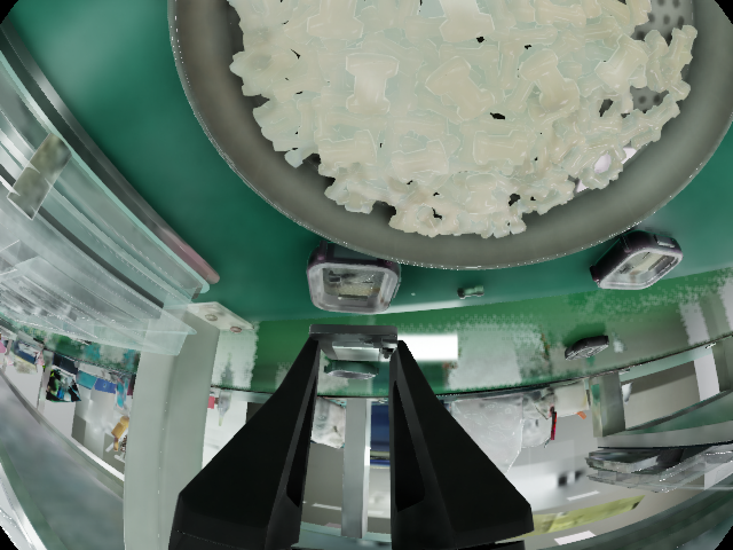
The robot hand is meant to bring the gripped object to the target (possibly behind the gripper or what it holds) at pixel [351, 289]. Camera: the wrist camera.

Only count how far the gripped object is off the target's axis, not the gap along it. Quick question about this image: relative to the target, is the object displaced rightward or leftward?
It's displaced rightward.

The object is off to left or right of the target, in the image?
Right

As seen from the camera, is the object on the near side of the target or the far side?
near
